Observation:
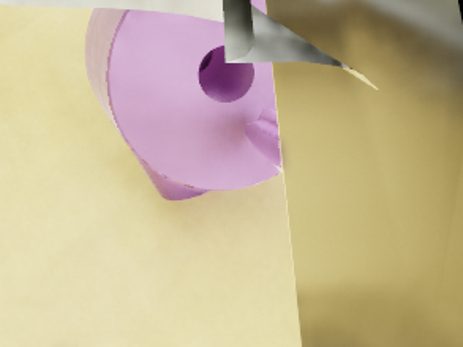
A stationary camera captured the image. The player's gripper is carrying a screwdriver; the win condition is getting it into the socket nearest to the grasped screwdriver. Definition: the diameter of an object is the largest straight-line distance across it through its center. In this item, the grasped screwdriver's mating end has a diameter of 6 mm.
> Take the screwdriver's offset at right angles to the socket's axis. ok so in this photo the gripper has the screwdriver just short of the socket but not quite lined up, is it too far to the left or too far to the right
too far to the right

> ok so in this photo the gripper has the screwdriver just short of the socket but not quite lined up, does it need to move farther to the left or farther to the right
farther to the left

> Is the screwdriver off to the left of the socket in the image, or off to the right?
It's off to the right.

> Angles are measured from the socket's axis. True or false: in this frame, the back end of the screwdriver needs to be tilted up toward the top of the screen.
False

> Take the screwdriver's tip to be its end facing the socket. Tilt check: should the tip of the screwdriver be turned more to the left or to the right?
left

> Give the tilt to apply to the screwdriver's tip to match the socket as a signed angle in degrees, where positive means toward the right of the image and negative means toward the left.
-6.1°

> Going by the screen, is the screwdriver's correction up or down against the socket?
The correction is up on the screen.

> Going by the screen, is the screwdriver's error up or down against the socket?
The error is down on the screen.
